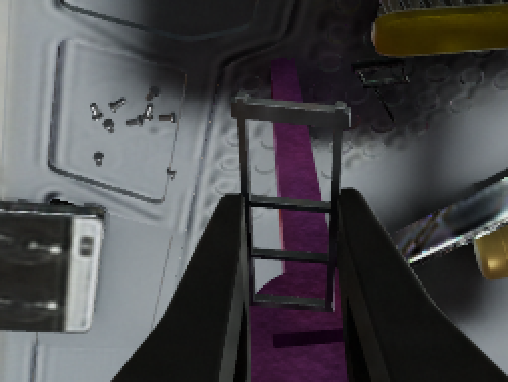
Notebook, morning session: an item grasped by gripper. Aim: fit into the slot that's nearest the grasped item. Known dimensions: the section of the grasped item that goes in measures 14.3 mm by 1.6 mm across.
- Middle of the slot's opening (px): (320, 337)
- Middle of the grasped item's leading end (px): (290, 307)
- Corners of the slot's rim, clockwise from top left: (272, 334), (365, 326), (368, 339), (273, 348)
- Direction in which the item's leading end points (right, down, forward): [0.01, 0.87, 0.50]
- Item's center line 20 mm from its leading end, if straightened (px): (288, 226)
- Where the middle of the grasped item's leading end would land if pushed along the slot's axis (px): (290, 317)
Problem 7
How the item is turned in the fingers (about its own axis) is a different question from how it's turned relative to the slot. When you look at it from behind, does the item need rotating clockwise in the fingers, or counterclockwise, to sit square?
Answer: counterclockwise
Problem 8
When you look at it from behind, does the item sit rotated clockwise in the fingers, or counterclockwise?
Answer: clockwise
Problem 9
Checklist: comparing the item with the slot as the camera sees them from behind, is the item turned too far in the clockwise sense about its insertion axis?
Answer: Yes
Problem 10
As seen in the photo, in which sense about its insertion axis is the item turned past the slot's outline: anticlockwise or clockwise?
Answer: clockwise
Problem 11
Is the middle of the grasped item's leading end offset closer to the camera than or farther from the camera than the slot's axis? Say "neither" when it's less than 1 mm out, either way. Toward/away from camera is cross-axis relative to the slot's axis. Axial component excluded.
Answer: Farther
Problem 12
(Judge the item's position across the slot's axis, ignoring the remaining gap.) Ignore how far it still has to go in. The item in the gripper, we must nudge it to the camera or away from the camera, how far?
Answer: To the camera, 3 mm.
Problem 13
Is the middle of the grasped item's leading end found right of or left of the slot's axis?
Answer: Left
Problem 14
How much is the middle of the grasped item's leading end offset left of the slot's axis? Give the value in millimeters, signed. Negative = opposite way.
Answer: +5
